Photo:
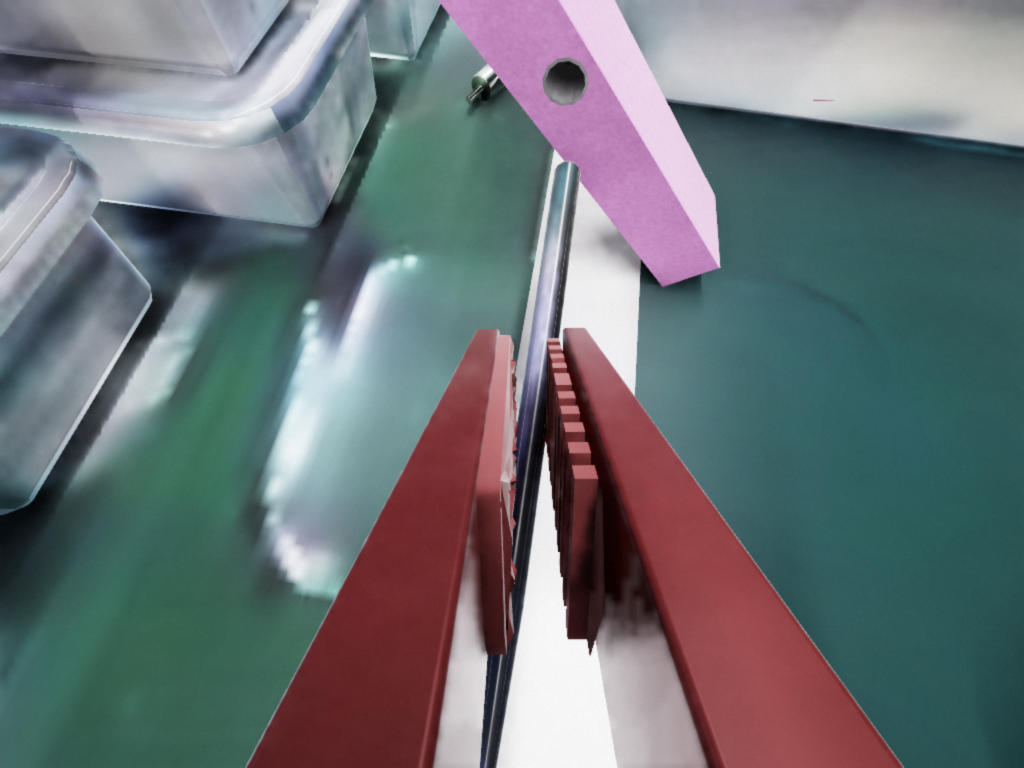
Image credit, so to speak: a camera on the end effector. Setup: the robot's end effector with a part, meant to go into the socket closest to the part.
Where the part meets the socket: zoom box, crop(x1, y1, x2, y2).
crop(430, 0, 760, 330)
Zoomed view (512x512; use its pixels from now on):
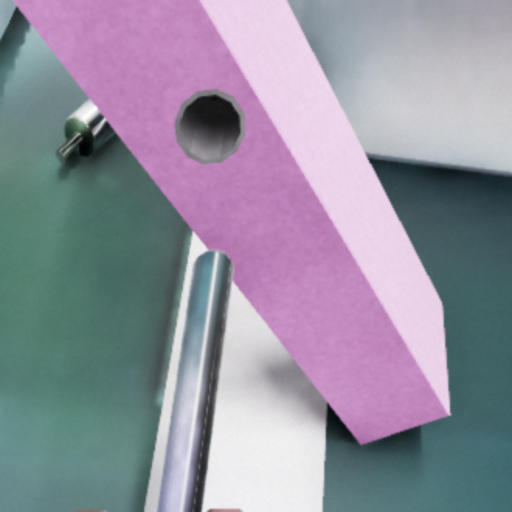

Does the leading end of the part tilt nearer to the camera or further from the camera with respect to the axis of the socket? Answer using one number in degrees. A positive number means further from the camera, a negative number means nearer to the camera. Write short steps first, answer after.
If it were straight, the part would be seen about 38° from end-on
It's seen about 50° from end-on
Its back end leans 50 - 38 = 12° further from the camera, so its leading end points nearer to the camera
Answer: -12

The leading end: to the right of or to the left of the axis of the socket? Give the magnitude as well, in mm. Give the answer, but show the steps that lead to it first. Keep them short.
Leading end at (214,259), socket at (209,128)
Gap along the axis ≈ 23.4 mm
Pushed straight in, it lands at (228,154)
Its miss has a component of 21.7 px to the right
Scale that way ≈ 6.59 px/mm
Offset = 21.7 / 6.59 = 3.3 mm
Answer: 3.3 mm right

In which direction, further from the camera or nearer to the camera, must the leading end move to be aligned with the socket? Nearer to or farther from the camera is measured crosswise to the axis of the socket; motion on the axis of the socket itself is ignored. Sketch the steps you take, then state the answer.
Leading end at (214,259), socket at (209,128)
Gap along the axis ≈ 23.4 mm
Pushed straight in, it lands at (228,154)
Its miss has a component of 24.3 px further from the camera
Scale that way ≈ 6.86 px/mm
Offset = 24.3 / 6.86 = 3.5 mm
Answer: Nearer
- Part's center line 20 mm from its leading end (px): (196,388)
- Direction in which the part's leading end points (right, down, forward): [0.15, -0.96, 0.22]
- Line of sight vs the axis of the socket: 30 degrees
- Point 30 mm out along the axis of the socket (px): (188,267)
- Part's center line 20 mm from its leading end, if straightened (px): (200,368)
